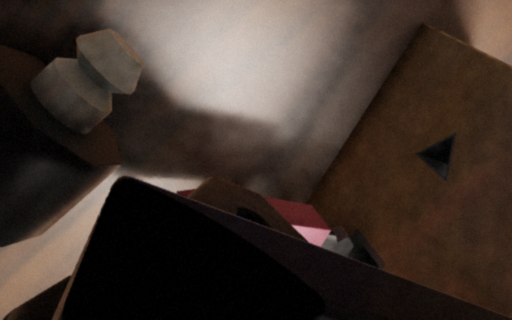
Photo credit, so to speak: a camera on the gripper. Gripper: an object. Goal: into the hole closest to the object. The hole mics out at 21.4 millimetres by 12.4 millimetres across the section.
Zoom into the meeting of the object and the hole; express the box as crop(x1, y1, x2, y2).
crop(260, 110, 470, 320)
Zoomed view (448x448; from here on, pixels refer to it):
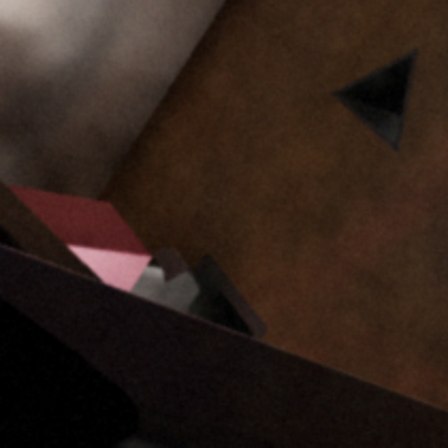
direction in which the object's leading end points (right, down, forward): [0.81, 0.19, 0.56]
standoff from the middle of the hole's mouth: 2 mm
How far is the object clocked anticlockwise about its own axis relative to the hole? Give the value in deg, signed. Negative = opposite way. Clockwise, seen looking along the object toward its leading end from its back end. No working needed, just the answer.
2
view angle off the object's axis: 43°
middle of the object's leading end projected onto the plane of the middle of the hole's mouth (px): (190, 298)
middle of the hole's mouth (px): (186, 356)
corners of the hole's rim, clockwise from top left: (203, 268), (254, 334), (168, 444), (126, 375)
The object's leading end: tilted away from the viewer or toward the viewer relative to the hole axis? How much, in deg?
1° away
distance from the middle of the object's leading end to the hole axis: 8 mm
